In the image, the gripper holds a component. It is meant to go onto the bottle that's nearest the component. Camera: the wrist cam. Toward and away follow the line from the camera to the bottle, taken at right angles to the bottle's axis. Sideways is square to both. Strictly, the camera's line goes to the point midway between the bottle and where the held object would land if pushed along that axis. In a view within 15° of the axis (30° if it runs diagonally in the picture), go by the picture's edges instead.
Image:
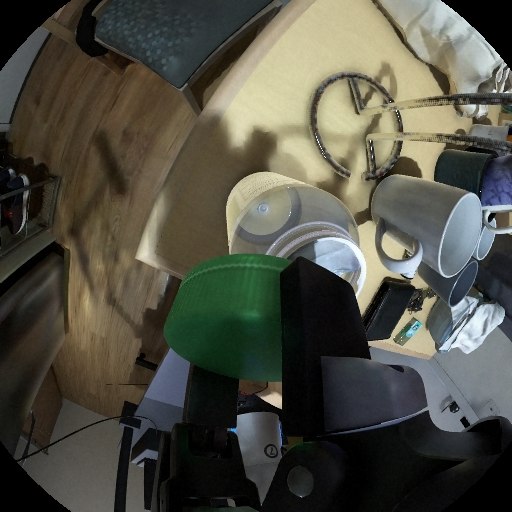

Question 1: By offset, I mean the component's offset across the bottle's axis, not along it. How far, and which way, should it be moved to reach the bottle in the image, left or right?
28 mm right

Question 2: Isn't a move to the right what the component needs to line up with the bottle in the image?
Yes

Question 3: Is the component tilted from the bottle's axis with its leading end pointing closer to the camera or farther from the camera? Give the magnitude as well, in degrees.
9.7° closer

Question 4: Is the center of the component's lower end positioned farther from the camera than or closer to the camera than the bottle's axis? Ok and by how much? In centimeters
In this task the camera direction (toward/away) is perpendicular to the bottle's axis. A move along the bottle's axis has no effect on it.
1.5 cm closer

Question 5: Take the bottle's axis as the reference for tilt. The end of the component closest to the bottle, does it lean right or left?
It leans right.
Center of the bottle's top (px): [322, 287]
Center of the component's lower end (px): [257, 312]
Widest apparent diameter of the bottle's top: 105 px
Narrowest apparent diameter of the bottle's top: 78 px
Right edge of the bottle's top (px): [366, 263]
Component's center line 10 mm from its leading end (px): [254, 336]
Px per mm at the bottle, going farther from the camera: 1.6
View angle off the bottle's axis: 42.7°
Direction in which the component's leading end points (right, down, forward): [0.11, -0.68, 0.73]
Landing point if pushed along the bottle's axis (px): [252, 291]
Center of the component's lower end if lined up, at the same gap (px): [334, 304]
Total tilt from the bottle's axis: 22.5°
